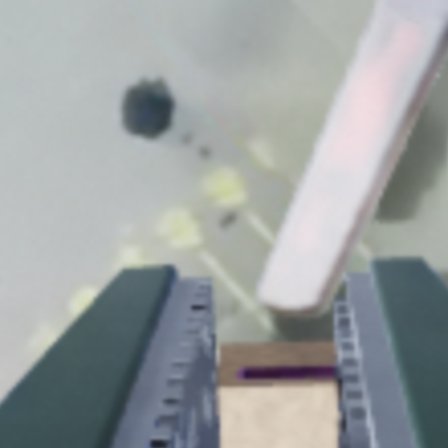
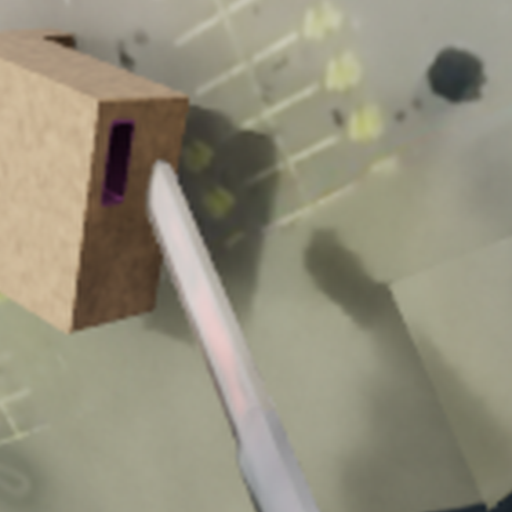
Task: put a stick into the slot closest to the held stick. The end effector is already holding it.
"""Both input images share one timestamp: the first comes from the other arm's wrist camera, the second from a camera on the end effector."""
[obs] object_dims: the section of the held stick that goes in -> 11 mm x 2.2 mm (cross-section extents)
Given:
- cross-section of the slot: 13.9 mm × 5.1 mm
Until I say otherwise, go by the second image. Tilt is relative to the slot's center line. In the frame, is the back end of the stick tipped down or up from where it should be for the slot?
down

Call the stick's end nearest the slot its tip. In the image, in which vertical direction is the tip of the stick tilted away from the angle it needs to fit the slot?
Up

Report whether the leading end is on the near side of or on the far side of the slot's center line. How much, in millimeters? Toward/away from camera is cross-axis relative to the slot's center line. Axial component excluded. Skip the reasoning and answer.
near side, 0.2 mm

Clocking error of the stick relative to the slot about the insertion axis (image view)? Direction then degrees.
CCW 8.7 deg

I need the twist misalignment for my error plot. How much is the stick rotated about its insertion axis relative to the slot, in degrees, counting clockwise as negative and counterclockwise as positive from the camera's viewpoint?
8.7°

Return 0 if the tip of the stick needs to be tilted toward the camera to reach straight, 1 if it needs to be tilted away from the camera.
0

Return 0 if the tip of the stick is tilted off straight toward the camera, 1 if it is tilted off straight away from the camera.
1
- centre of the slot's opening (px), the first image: (290, 372)
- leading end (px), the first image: (286, 313)
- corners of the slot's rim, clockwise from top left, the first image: (243, 368), (336, 366), (337, 376), (242, 379)
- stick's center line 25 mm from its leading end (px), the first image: (343, 182)
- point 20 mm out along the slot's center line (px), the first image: (286, 241)
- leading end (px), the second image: (154, 178)
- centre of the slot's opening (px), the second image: (117, 163)
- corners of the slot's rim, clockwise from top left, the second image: (112, 124), (133, 122), (122, 199), (101, 202)
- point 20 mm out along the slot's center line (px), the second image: (200, 201)
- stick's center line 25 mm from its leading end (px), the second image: (195, 281)
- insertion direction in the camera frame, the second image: [-0.74, -0.44, 0.50]
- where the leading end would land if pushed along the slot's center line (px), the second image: (117, 161)
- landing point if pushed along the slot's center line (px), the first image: (288, 372)

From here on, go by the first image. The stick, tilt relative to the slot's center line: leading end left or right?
left

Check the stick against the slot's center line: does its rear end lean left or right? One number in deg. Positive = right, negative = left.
19.3
